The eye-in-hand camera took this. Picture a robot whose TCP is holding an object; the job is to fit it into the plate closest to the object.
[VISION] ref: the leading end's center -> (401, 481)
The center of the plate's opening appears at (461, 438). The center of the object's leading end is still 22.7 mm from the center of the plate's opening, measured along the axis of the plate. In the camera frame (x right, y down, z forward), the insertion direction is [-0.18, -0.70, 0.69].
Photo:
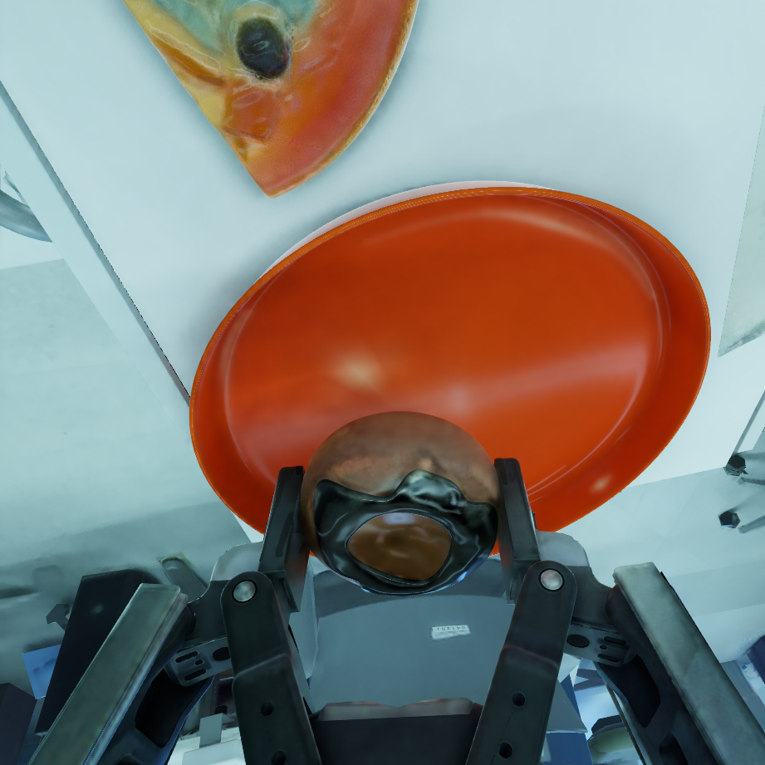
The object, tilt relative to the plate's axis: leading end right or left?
right
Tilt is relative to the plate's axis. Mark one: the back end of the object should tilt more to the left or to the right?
right
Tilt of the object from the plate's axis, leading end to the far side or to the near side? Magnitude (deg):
far side, 9.8°
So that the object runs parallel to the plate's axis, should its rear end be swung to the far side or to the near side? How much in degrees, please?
far side, 9.8°
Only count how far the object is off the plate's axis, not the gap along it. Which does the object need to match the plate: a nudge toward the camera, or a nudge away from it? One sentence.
It needs a nudge away from the camera.
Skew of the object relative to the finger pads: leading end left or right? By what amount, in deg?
left, 0.3°
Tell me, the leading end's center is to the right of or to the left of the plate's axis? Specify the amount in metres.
left, 0.0231 m
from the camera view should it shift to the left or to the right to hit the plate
to the right
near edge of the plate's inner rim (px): (417, 197)
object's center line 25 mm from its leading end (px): (401, 543)
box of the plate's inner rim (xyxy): [196, 193, 702, 565]
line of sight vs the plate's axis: 49.2°
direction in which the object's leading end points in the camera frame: [-0.03, -0.60, 0.80]
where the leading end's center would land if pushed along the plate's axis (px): (392, 431)
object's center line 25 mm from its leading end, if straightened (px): (414, 550)
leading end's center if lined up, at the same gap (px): (476, 487)
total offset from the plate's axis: 0.0266 m
